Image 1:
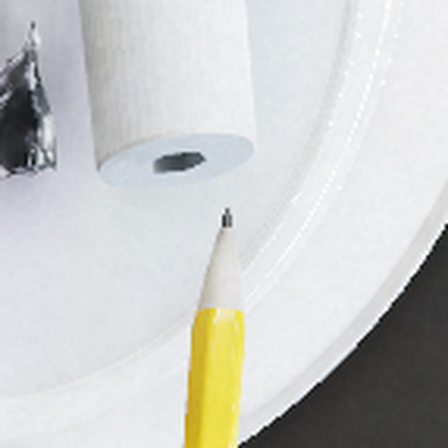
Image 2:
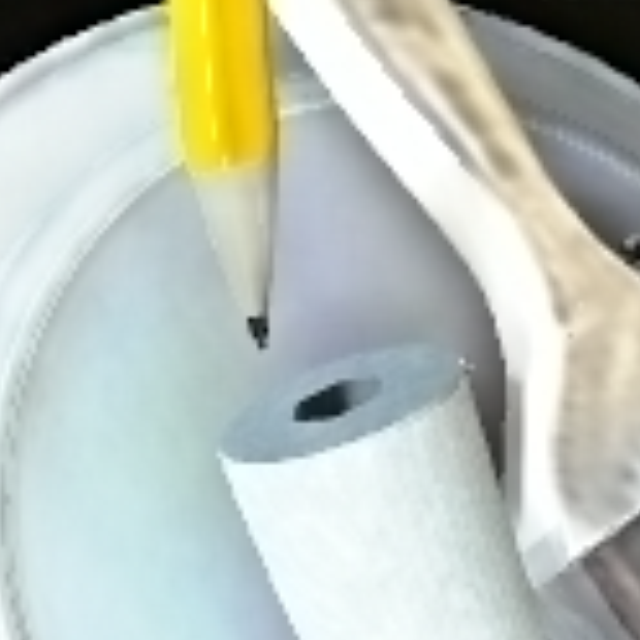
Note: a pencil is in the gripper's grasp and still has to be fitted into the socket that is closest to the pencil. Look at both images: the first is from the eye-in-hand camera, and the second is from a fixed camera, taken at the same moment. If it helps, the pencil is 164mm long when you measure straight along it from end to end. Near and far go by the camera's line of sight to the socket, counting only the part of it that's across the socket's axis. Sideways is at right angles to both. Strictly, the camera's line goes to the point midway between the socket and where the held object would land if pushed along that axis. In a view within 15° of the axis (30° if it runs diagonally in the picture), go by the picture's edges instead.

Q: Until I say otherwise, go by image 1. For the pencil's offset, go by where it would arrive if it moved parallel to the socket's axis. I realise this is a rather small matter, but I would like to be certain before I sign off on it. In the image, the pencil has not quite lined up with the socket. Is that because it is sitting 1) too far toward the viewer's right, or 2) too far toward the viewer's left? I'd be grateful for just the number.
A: 1
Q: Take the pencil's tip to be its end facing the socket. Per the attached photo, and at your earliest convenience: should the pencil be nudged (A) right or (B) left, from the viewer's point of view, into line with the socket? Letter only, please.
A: B
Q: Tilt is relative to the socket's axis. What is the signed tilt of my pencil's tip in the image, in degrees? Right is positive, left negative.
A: 10°
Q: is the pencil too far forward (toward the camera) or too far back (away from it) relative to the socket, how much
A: too far forward, 1 mm
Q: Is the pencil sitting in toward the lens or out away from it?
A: in
